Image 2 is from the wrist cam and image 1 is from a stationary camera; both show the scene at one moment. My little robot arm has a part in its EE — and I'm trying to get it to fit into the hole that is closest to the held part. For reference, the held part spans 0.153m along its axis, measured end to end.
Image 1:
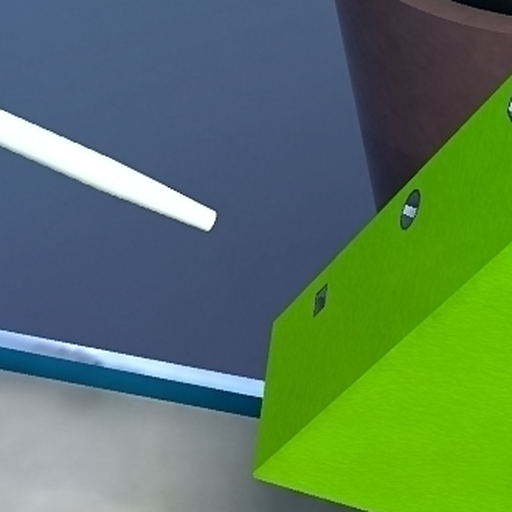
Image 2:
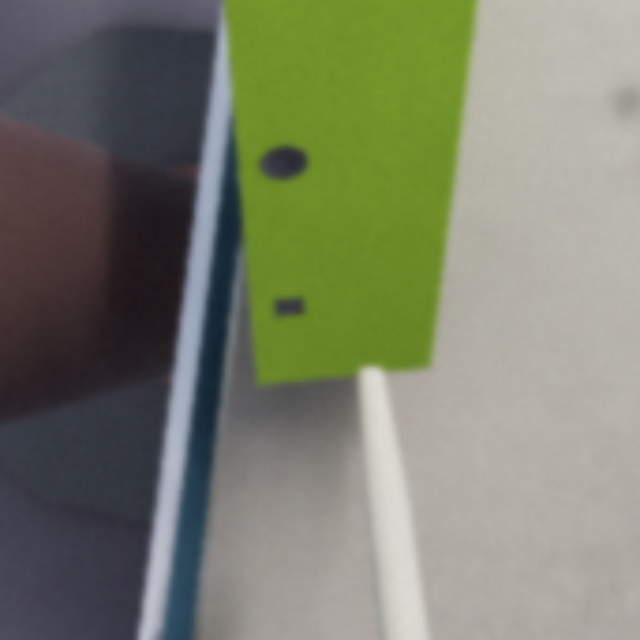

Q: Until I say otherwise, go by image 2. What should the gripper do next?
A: Tilt the part's rear end 2 degrees right and 7 degrees away from the camera, pivoting on its leading end. Move the part 6.8 mm left and 9.3 mm towards the camera. Then push it straight in.
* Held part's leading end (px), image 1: [213, 222]
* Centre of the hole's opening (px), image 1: [410, 209]
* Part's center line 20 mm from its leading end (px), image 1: [94, 169]
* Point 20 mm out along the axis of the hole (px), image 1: [289, 168]
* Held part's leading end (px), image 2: [369, 372]
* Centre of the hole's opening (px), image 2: [283, 163]
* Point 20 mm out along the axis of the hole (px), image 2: [299, 284]
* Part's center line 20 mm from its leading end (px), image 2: [388, 519]
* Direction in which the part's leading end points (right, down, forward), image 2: [-0.04, -0.65, 0.76]
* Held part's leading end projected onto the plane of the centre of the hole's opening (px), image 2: [340, 200]
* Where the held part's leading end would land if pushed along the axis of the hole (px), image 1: [380, 277]
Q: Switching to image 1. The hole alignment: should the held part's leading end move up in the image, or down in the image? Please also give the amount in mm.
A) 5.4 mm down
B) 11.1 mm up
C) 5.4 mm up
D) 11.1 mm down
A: B
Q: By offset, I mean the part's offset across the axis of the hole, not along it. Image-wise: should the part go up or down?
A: Up
